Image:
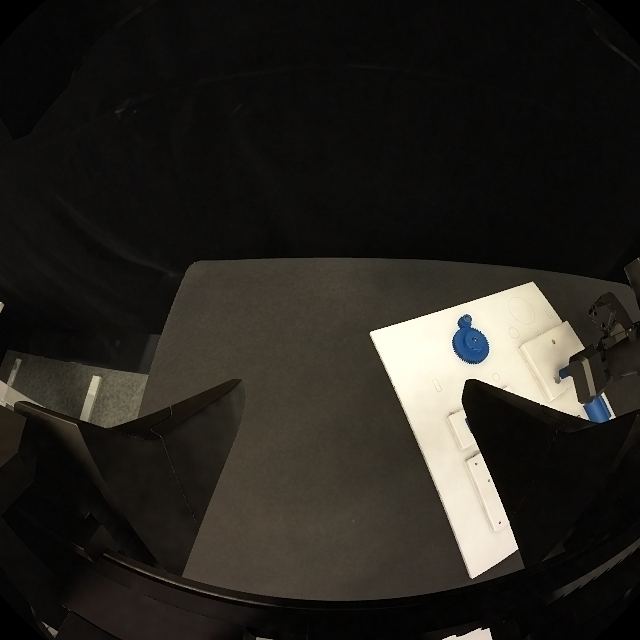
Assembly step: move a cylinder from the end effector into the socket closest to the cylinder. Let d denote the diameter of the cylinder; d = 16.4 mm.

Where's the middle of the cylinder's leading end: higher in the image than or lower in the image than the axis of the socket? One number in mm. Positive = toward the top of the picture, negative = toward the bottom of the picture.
1.9
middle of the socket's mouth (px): [557, 379]
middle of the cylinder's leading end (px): [561, 374]
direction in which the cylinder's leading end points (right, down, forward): [-0.04, 0.47, 0.88]
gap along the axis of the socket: 4.7 mm
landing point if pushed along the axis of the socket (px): [559, 375]
